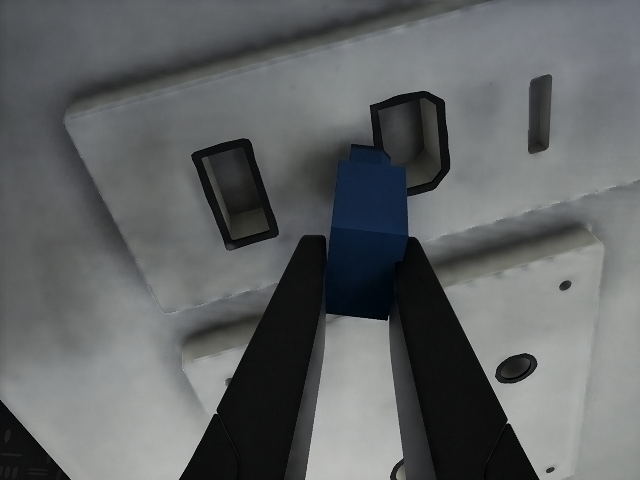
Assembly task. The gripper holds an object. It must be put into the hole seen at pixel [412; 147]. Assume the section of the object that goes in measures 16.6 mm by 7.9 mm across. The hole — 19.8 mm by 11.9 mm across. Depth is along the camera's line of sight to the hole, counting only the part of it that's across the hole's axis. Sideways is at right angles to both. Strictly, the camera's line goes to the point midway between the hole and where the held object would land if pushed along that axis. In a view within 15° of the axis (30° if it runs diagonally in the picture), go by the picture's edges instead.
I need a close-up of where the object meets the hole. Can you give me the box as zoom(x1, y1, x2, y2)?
zoom(180, 20, 510, 350)
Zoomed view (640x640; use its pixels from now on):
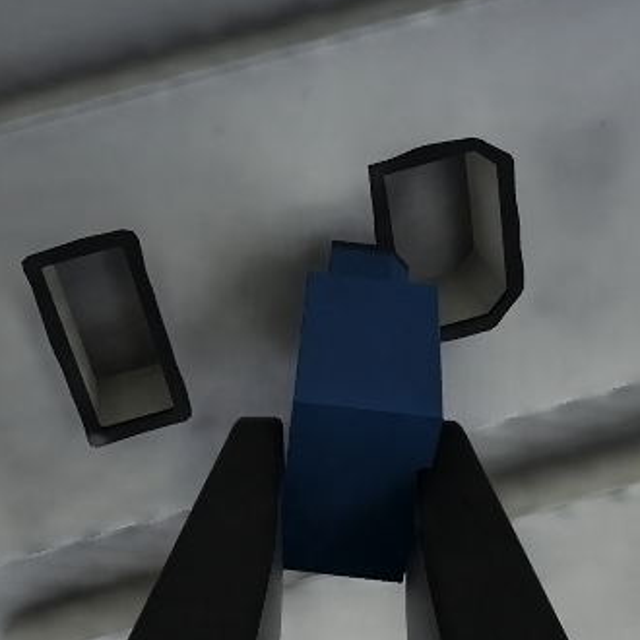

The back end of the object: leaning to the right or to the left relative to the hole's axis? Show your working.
Leading end at x=361, y=311
20 mm back along its center line: x=354, y=445
If it were straight, that would be at x=417, y=418
The difference has a component of 68.0 px to the left
At about 11.15 px/mm, that's 68.0 / 11.15 = 6.1 mm
Its back end leans asin(6.1 / 20) = 18° that way, so its leading end points to the right
Answer: left

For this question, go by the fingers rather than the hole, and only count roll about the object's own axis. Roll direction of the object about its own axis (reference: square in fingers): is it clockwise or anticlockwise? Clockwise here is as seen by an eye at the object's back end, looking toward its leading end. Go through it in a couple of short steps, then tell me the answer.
Across its leading end, its midline runs from x=323, y=307 to x=398, y=315
Square in the fingers, that would run from x=323, y=309 to x=399, y=312
So it's rolled about 6° clockwise
Answer: clockwise

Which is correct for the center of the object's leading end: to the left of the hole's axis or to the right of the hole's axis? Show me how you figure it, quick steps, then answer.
Leading end at x=361, y=311, hole at x=450, y=246
Gap along the axis ≈ 3.1 mm
Pushed straight in, it lands at x=353, y=297
Its miss has a component of 109.2 px to the left
Scale that way ≈ 9.62 px/mm
Offset = 109.2 / 9.62 = 11.4 mm
Answer: left

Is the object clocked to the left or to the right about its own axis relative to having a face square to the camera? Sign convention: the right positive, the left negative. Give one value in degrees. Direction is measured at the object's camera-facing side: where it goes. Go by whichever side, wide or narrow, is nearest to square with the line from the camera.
5

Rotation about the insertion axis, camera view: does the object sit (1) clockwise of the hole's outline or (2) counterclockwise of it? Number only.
1

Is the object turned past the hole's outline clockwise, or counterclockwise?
clockwise
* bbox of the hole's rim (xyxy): [383, 143, 511, 339]
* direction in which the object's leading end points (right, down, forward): [0.09, -0.68, 0.72]
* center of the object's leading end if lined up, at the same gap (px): x=460, y=259
